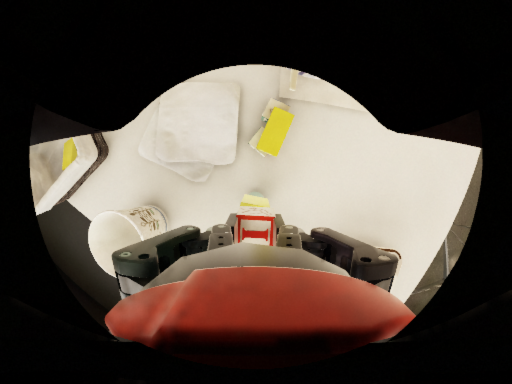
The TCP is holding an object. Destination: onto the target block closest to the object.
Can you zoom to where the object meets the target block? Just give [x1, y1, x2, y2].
[190, 180, 290, 280]
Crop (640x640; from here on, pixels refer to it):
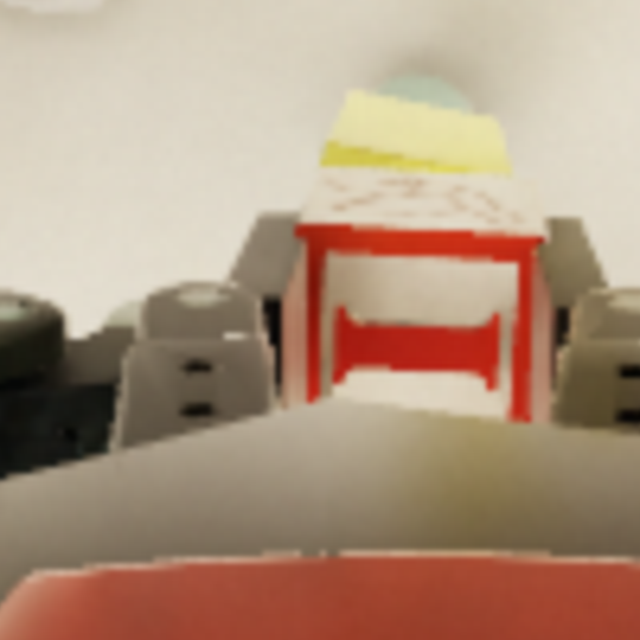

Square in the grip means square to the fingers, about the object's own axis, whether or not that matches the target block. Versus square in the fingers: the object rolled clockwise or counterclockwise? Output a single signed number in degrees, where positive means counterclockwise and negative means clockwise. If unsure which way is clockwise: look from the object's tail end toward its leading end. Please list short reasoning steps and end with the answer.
Across its leading end, its midline runs from (315, 269) to (530, 281)
Square in the fingers, that would run from (315, 273) to (530, 277)
So it's rolled about 2° clockwise
=> -2

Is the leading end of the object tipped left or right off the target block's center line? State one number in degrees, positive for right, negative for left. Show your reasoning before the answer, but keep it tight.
Leading end at (422, 276)
20 mm back along its center line: (418, 322)
If it were straight, that would be at (422, 317)
The difference has a component of 3.2 px left
At about 8.01 px/mm, that's 3.2 / 8.01 = 0.4 mm
Its tail end leans asin(0.4 / 20) = 1° that way, so its leading end points right
=> 1

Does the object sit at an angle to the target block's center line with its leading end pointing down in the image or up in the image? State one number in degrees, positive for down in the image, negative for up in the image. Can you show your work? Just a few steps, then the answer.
Leading end at (422, 276)
20 mm back along its center line: (418, 322)
If it were straight, that would be at (422, 317)
The difference has a component of 5.6 px down in the image
At about 7.64 px/mm, that's 5.6 / 7.64 = 0.7 mm
Its tail end leans asin(0.7 / 20) = 2° that way, so its leading end points up in the image
=> -2

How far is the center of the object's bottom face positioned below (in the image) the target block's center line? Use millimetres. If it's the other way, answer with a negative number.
-1.7

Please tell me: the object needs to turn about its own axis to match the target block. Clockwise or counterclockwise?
clockwise

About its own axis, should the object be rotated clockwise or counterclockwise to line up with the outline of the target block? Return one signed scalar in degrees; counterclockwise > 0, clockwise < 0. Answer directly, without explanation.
-9

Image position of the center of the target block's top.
(401, 253)

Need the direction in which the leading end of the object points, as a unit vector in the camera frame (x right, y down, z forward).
[0.03, -0.16, 0.99]

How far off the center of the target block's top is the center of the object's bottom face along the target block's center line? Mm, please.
Can't tell exactly when looking along the axis: about 3 to 27 mm. A side view would help.

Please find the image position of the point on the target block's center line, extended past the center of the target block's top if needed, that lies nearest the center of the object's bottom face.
(398, 287)

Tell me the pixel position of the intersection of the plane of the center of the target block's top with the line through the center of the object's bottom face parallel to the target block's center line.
(423, 242)
